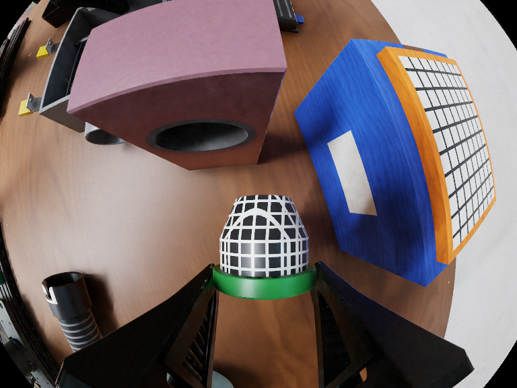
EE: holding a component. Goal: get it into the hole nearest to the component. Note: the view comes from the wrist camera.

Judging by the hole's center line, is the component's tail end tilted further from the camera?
no

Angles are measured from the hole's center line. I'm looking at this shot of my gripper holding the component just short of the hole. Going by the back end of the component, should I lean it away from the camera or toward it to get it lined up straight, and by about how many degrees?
Away from the camera, 8°

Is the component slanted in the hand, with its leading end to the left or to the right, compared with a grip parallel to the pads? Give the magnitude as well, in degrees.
0°

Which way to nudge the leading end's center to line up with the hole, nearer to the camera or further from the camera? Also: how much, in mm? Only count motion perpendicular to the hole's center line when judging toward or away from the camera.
further, 3.5 mm

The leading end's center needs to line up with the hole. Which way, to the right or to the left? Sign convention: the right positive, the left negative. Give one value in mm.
-26.5

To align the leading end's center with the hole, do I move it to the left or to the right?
left

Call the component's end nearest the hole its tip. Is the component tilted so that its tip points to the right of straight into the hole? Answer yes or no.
yes

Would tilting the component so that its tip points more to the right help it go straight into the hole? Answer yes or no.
no
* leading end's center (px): (263, 199)
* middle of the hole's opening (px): (201, 139)
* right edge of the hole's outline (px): (247, 136)
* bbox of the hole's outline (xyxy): [154, 122, 247, 151]
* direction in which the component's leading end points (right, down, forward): [-0.01, -0.99, 0.17]
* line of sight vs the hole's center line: 73°
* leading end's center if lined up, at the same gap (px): (205, 204)
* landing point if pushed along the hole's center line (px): (257, 133)
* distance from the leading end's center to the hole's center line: 26.8 mm
